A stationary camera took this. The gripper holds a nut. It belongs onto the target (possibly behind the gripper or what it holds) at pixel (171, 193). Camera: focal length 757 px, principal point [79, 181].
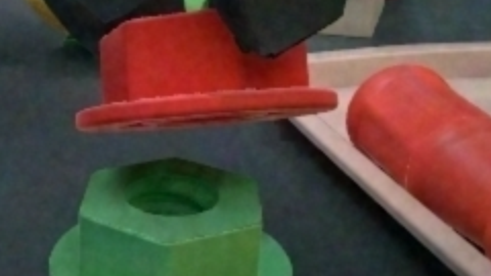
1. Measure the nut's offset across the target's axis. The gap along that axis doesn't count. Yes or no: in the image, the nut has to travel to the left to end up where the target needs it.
Yes

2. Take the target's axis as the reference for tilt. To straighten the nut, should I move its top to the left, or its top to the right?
Top to the right

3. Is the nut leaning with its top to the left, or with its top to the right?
Top to the left

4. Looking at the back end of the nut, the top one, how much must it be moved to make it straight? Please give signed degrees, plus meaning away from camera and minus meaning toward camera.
-23°

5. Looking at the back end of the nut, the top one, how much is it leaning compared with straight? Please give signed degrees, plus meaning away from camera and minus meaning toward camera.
+23°

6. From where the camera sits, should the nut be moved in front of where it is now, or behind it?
in front

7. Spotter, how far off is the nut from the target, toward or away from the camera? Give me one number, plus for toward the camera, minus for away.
-2.8 mm
